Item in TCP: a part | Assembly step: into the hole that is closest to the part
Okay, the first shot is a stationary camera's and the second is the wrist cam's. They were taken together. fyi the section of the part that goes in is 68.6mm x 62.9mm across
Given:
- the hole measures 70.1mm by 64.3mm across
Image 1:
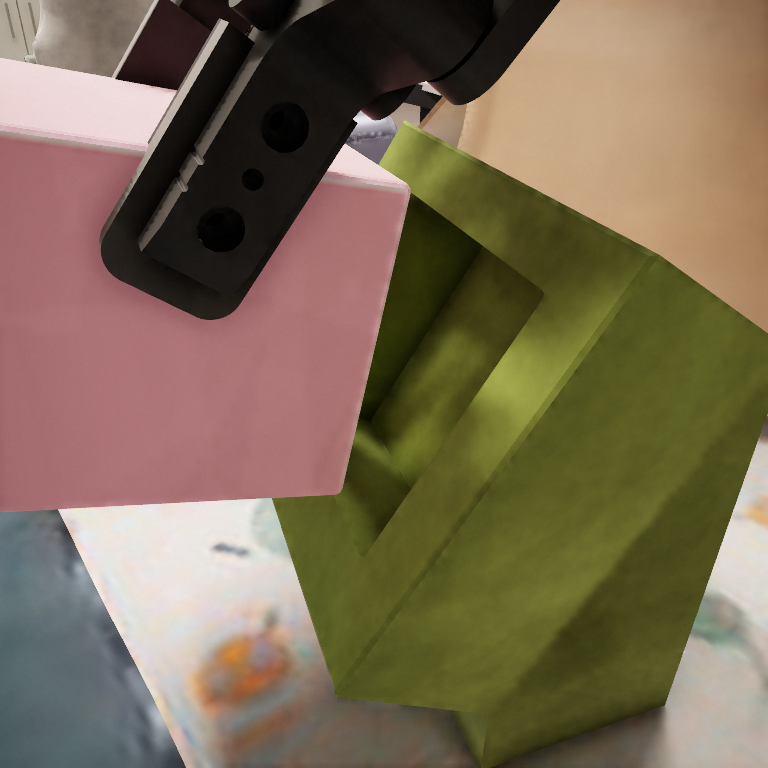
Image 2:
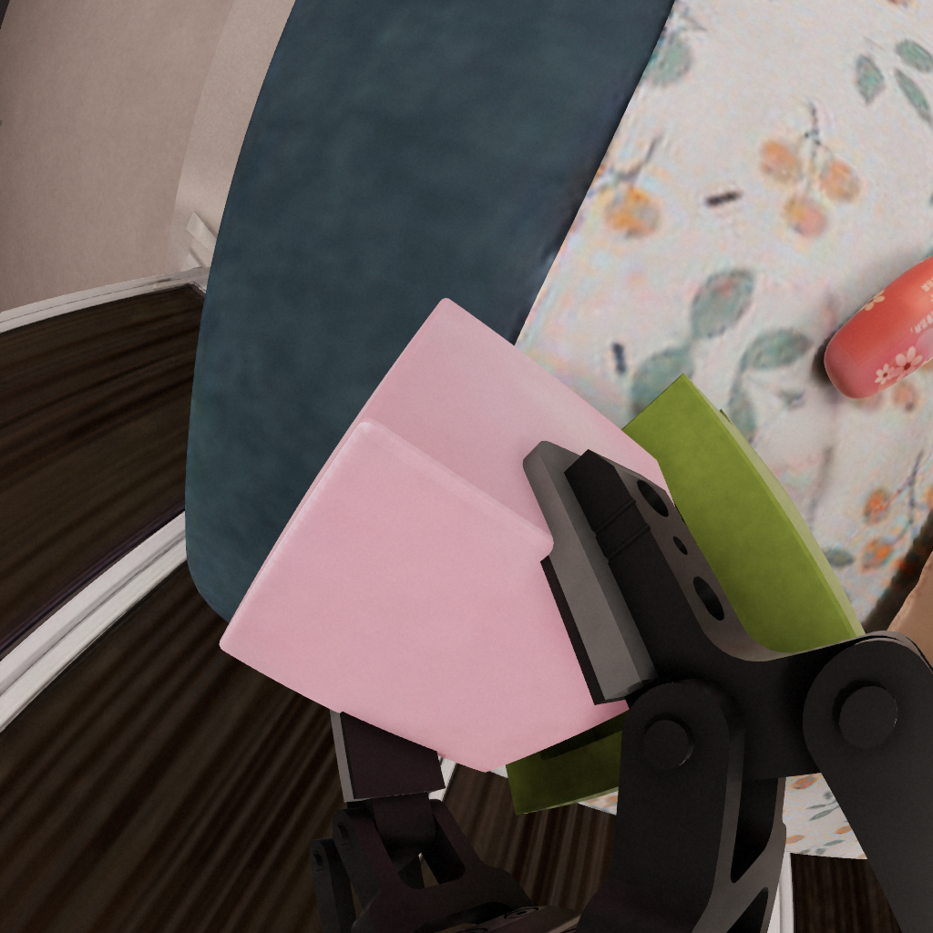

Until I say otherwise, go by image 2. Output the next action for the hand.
Swing the part's tail end 14 deg down in the image and 15 deg towards the camera, pivoting on its leading end. Move the part 0.1 cm up in the image and 0.8 cm away from the camera. Then slide it straight in.
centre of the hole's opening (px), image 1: (386, 352)
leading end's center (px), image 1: (317, 287)
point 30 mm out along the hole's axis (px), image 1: (273, 302)
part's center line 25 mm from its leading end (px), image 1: (202, 279)
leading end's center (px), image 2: (580, 618)
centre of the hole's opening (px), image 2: (602, 620)
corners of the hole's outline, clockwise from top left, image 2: (500, 586), (654, 466), (753, 663), (541, 761)
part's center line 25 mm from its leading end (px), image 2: (500, 573)
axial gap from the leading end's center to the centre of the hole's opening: 2.0 cm
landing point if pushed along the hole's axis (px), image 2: (624, 627)
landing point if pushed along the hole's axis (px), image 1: (390, 321)
